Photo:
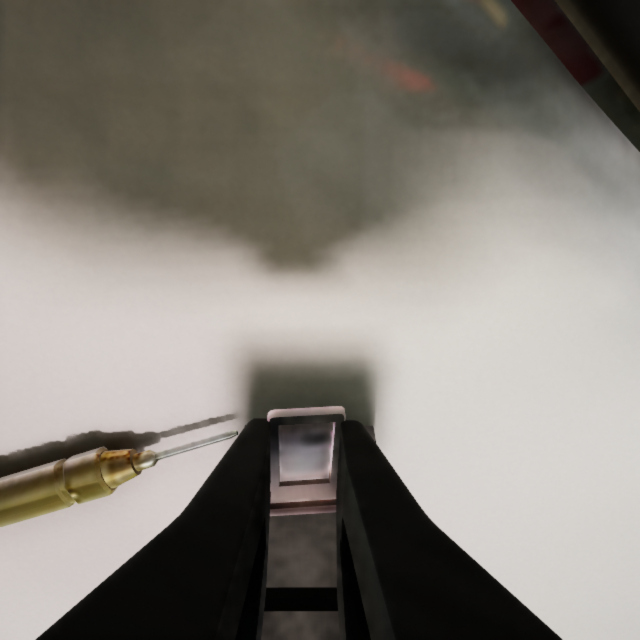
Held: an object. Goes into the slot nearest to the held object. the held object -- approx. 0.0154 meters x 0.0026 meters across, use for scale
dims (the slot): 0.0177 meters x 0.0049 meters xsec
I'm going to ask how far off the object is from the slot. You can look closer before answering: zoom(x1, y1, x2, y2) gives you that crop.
zoom(160, 350, 450, 640)
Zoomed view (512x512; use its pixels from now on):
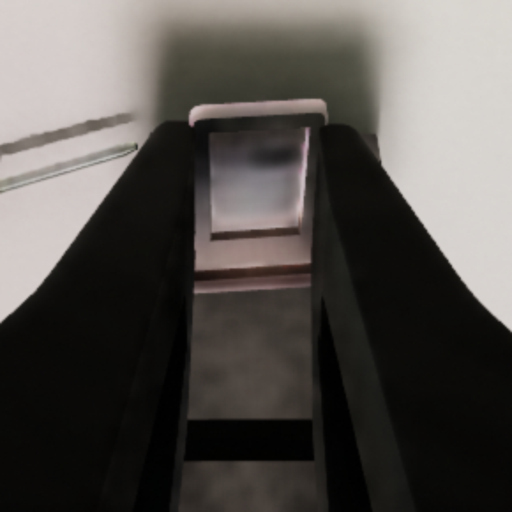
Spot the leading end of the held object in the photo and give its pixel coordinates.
[253, 281]
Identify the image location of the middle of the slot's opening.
[270, 439]
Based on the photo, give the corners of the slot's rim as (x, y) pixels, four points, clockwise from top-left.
[181, 419], [358, 419], [362, 460], [180, 461]
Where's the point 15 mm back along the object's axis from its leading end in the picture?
[247, 161]
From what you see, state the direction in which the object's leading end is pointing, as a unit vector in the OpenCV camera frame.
[0.02, 0.83, 0.55]
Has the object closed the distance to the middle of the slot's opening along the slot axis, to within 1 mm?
No
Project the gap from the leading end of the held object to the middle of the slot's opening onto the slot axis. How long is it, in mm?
19.0 mm
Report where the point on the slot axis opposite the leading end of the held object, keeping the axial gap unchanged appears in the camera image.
[277, 304]
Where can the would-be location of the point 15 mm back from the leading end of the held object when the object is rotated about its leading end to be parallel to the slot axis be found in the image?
[257, 157]
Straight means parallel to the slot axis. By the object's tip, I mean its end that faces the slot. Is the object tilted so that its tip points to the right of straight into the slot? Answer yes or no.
yes
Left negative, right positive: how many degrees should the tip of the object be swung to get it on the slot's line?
-3°
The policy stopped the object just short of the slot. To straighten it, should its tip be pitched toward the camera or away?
Its tip should be pitched toward the camera.
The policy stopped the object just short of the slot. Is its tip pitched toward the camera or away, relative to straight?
Its tip is pitched away from the camera.
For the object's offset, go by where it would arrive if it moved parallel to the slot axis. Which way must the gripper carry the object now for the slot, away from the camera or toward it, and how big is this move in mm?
Toward the camera, 2.7 mm.
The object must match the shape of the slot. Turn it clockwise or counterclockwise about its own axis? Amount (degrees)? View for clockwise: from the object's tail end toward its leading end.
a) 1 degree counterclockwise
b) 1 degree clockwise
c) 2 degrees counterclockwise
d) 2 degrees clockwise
d
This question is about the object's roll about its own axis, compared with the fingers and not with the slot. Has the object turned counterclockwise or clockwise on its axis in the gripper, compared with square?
Counterclockwise
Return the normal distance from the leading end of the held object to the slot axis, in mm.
3.6
